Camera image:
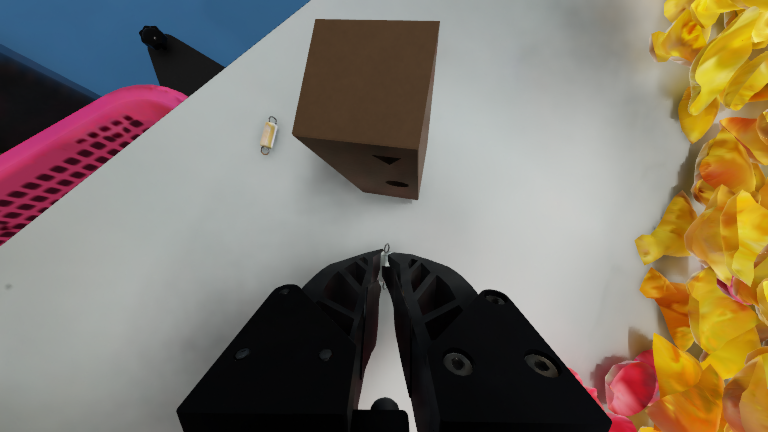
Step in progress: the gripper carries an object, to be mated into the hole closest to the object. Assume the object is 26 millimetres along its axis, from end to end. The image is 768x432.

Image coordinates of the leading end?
(387,242)
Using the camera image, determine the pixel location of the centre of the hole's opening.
(397,184)
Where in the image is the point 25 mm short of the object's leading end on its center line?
(385,287)
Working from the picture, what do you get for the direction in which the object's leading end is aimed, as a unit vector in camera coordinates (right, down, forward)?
[0.04, -0.99, -0.16]
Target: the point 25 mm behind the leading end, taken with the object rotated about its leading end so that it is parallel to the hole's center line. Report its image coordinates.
(378,290)
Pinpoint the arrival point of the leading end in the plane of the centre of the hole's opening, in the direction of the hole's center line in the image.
(396,187)
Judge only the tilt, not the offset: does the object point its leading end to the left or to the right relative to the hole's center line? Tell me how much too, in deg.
Left, 7 degrees
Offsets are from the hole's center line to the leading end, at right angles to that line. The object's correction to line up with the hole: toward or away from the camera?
Toward
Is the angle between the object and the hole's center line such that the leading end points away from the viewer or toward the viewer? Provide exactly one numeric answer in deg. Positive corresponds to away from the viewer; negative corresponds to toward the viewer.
-13
